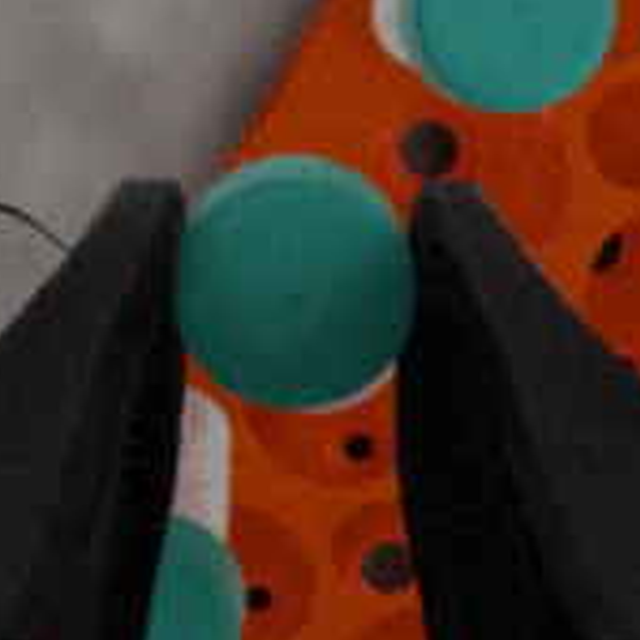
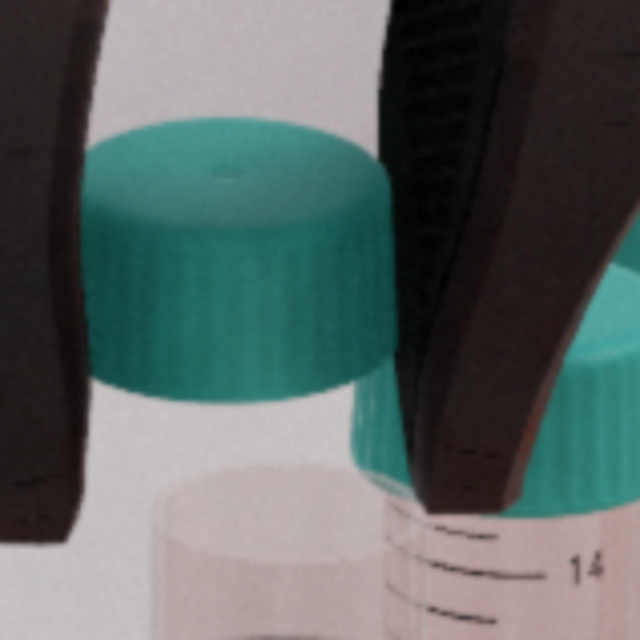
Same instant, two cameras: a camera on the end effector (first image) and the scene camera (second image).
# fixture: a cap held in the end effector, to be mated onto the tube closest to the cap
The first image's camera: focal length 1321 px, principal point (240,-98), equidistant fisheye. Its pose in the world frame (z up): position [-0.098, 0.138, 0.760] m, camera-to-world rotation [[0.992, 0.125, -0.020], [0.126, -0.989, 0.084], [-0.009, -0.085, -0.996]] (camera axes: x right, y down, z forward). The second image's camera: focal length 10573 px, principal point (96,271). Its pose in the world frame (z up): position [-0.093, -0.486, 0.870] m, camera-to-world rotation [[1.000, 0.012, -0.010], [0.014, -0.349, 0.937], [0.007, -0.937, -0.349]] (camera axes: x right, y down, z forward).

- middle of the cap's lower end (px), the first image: (293,269)
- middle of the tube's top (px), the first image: (320,331)
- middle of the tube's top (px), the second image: (289,511)
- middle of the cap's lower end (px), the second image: (225,336)
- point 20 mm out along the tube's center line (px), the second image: (293,198)
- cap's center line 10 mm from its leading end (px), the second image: (225,183)
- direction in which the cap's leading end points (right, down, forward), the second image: [0.00, 0.92, 0.38]
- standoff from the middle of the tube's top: 8 mm
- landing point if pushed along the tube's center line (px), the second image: (224,465)
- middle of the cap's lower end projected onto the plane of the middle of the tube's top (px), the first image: (290,253)
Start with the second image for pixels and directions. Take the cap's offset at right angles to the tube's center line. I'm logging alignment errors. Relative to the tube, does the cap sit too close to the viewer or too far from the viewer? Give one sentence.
It sits too far from the viewer.
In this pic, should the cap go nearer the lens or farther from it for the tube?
Nearer
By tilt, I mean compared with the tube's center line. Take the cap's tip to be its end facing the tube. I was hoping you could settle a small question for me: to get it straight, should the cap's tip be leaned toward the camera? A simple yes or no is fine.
Yes
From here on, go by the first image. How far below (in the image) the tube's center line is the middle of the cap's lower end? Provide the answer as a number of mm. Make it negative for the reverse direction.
-8
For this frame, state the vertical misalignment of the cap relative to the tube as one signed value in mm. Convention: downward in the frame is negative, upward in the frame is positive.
+8 mm
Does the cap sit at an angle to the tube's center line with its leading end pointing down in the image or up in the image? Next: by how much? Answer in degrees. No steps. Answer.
up, 2.1°
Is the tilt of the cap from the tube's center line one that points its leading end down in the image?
no
